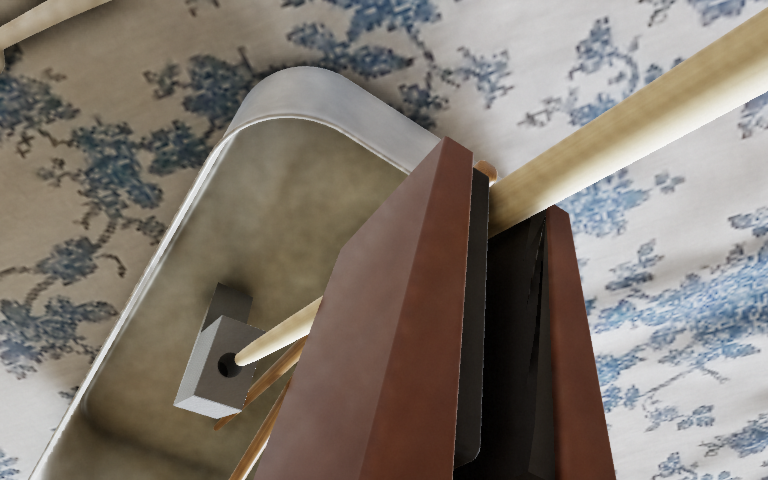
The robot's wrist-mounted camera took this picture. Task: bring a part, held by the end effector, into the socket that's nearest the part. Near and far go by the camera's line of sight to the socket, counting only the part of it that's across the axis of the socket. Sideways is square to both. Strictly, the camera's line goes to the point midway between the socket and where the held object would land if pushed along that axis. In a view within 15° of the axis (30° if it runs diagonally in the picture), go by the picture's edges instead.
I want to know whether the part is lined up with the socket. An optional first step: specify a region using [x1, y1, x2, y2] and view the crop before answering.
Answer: [170, 300, 270, 400]
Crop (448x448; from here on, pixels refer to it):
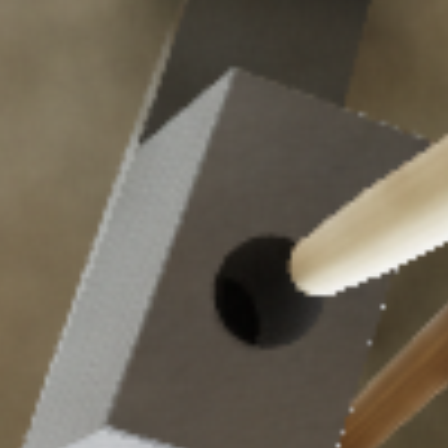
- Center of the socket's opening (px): (270, 291)
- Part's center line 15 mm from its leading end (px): (383, 228)
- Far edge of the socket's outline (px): (318, 264)
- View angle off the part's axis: 17.4 degrees
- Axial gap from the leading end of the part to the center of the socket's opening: 20.7 mm
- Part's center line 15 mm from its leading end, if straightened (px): (387, 228)
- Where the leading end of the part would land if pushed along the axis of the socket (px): (231, 314)

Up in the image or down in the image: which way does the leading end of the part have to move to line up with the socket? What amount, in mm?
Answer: 0.1 mm up

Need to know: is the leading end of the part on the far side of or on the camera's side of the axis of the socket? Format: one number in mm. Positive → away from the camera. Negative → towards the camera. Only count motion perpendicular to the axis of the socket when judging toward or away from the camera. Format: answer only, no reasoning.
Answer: -3.2

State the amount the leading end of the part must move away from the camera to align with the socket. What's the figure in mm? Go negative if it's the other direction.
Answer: 3.2
